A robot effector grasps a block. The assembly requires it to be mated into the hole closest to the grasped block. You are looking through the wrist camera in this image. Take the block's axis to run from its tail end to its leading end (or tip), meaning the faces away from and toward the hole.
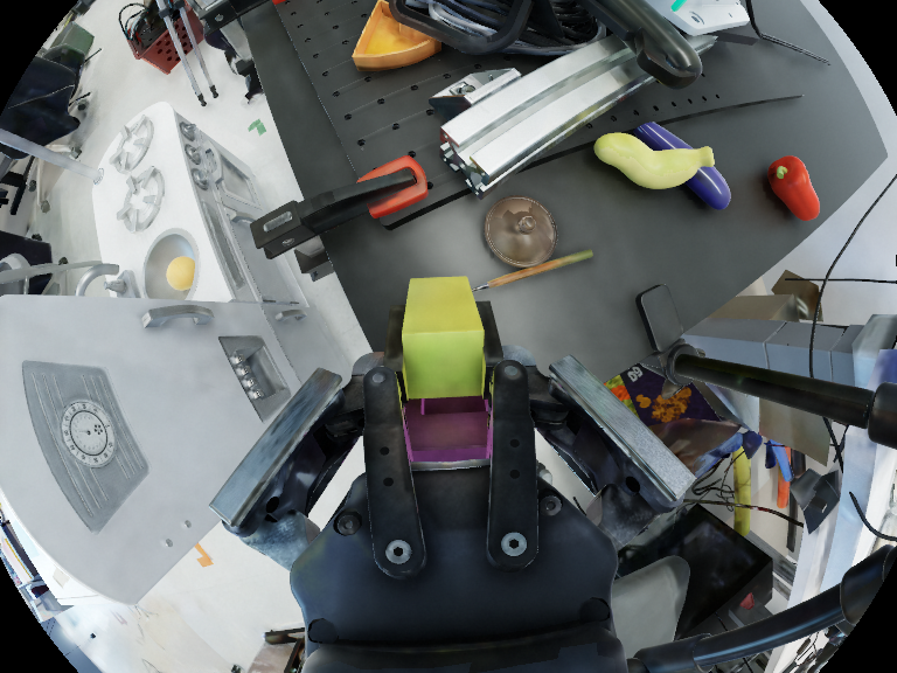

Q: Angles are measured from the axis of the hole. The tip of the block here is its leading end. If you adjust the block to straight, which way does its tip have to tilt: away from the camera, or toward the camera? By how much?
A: Away from the camera, 6 degrees

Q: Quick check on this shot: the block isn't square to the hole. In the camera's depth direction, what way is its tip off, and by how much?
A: Toward the camera, 6°

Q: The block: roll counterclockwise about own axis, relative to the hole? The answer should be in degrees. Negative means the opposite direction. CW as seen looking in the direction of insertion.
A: 0

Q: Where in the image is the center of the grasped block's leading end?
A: [442, 357]

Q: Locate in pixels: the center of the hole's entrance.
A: [453, 366]

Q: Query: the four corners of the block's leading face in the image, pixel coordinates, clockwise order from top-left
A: [413, 329], [467, 327], [482, 396], [408, 400]

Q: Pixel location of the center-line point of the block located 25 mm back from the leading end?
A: [440, 309]

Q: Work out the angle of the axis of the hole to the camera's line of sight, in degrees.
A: 50 degrees

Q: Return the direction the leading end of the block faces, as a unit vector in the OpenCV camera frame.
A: [0.02, 0.88, 0.48]

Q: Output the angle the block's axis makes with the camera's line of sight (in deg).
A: 58 degrees

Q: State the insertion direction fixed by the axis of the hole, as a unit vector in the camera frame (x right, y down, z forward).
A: [0.02, 0.82, 0.57]

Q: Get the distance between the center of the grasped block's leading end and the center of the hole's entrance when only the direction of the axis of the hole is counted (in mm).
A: 6 mm

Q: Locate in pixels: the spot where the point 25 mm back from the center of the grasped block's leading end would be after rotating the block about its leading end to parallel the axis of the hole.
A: [440, 312]

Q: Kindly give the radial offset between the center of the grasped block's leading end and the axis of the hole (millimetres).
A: 5 mm
